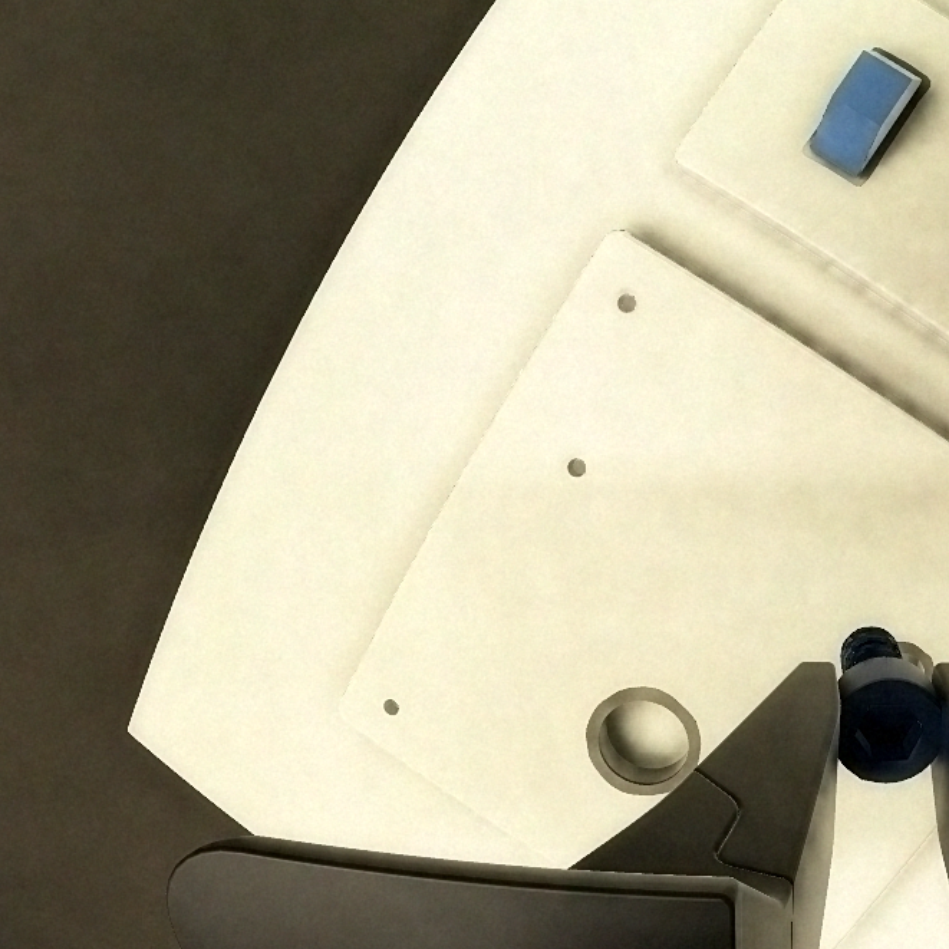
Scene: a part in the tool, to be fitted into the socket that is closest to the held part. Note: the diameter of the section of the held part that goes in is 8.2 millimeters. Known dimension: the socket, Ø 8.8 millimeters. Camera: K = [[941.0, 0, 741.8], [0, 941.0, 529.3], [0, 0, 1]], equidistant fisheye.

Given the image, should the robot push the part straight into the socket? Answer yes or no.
No. Move the part 3.7 mm right and 17.1 mm to the far side. Then slide it straight in.
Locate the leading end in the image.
(869, 653)
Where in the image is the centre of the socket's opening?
(900, 676)
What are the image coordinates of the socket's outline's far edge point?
(906, 698)
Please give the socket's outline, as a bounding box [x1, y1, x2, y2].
[876, 653, 924, 699]
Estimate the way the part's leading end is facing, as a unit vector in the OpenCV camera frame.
[0.05, -0.19, 0.98]
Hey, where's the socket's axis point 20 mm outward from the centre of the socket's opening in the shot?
(912, 714)
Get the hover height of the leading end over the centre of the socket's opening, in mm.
36.7
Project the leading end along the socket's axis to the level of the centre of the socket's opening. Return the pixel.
(854, 593)
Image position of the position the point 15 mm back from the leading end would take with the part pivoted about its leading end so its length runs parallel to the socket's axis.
(877, 687)
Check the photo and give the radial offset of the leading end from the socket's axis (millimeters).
17.5
